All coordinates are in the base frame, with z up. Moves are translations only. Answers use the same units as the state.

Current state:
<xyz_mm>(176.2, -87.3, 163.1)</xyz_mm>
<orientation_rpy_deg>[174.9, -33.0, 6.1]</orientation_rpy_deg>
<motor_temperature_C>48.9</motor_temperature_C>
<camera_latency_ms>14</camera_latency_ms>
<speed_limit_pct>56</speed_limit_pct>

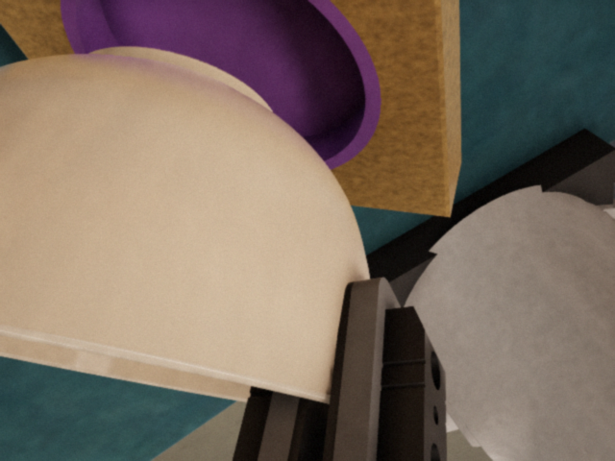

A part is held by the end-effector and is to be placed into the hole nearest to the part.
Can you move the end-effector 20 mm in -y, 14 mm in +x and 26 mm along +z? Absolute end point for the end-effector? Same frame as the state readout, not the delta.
(190.2, -107.3, 189.1)
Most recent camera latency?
14 ms
